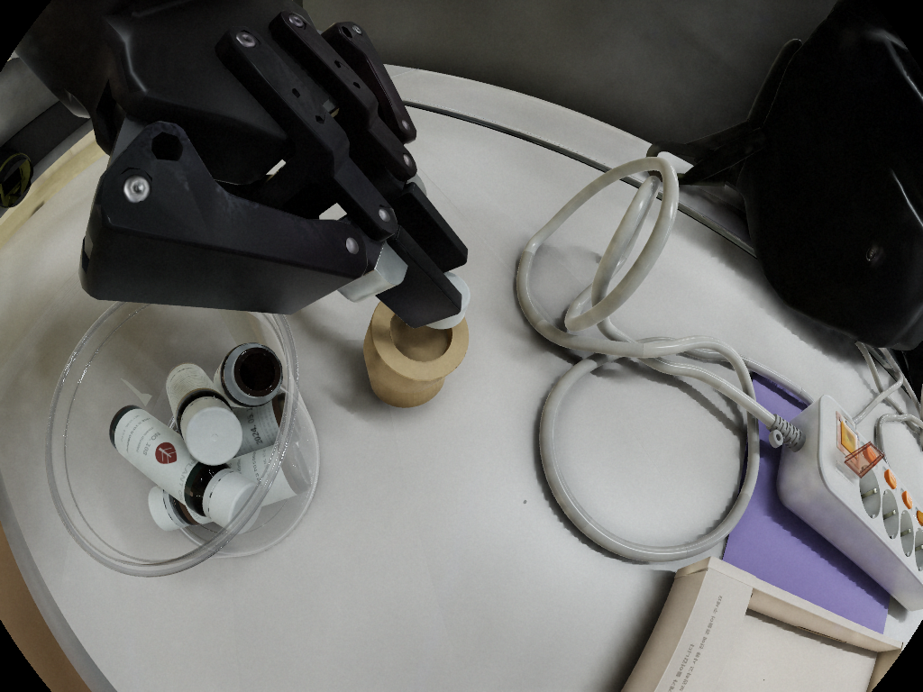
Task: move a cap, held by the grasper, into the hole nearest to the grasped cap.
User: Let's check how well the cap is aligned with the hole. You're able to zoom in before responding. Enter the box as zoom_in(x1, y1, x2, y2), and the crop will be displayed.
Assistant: zoom_in(330, 210, 490, 370)
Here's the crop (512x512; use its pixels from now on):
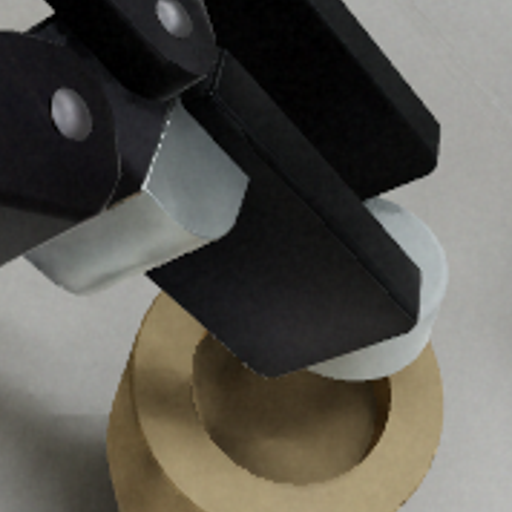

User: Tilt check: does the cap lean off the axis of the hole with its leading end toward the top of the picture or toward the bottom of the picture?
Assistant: down

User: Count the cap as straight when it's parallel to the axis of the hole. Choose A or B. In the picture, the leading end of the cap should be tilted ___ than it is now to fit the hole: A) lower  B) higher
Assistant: B

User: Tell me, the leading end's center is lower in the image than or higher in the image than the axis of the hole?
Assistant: higher

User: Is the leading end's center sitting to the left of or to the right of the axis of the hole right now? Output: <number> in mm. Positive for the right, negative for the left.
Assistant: 4.4

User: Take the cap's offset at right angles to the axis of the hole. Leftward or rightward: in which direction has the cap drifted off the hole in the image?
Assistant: Rightward
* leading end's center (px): [345, 308]
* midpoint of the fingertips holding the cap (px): [356, 251]
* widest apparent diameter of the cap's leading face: 176 px
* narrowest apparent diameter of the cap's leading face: 136 px
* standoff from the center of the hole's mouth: 7.5 mm
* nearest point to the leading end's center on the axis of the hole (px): [308, 363]
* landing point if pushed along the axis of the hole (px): [328, 330]
